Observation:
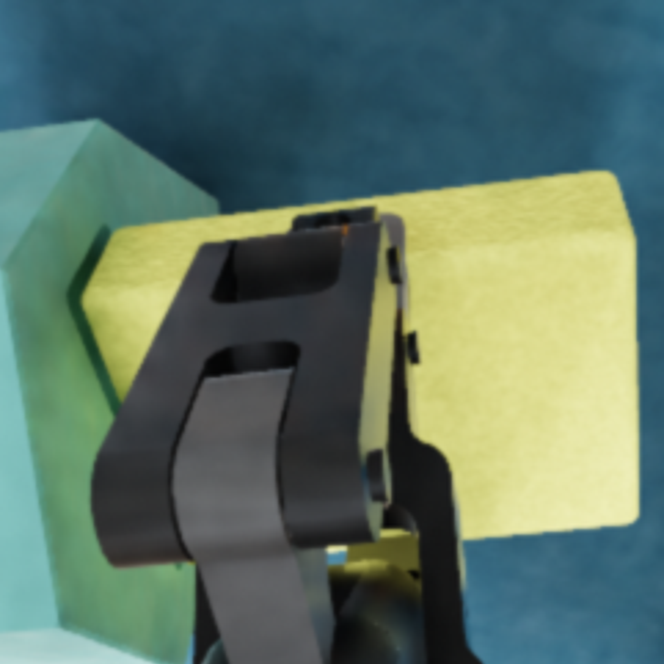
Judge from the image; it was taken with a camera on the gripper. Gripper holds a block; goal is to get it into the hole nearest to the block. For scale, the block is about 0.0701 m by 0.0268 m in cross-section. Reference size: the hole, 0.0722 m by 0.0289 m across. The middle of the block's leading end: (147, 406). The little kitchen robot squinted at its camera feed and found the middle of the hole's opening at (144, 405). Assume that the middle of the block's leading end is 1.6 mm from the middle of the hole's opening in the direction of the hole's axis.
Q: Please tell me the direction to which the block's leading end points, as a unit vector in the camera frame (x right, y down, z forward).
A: [-0.99, 0.10, 0.07]
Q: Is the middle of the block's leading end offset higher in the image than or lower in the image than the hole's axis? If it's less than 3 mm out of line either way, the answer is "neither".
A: neither
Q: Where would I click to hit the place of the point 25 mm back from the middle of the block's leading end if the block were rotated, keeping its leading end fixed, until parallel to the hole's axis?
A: (267, 393)
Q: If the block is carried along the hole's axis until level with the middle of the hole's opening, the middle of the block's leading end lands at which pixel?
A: (140, 407)
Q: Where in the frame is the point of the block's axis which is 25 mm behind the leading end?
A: (267, 393)
